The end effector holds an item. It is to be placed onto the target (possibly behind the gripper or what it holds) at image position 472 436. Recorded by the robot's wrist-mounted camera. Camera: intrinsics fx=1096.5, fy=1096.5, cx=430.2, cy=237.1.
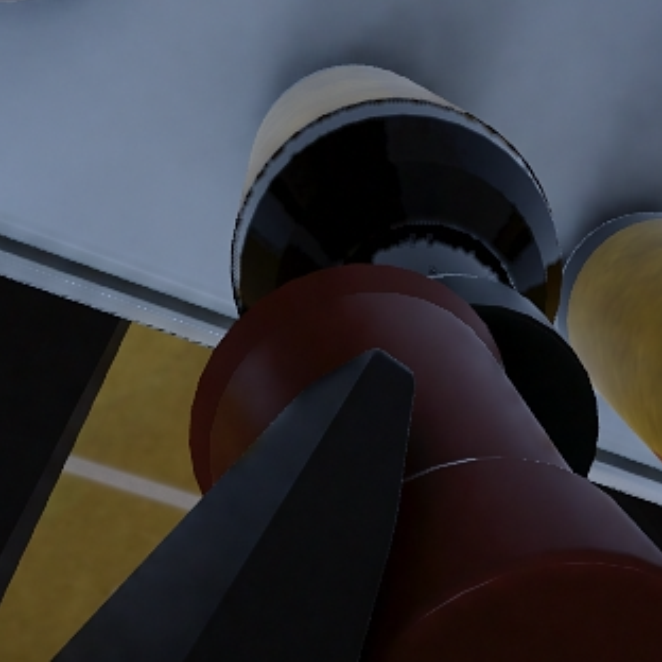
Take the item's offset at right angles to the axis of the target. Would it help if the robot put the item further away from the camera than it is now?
Yes
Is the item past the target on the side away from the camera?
No
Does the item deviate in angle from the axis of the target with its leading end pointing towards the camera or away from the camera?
Towards
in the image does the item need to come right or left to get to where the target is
right
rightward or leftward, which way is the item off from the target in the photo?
leftward
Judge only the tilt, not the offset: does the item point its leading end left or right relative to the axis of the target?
Left
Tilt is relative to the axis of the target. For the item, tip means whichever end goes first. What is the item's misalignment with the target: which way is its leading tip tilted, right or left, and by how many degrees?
Left, 8 degrees
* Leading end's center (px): (355, 424)
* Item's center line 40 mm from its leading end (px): (468, 618)
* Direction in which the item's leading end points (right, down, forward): [-0.30, -0.25, 0.92]
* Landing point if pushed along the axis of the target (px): (351, 403)
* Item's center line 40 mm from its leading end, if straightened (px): (392, 599)
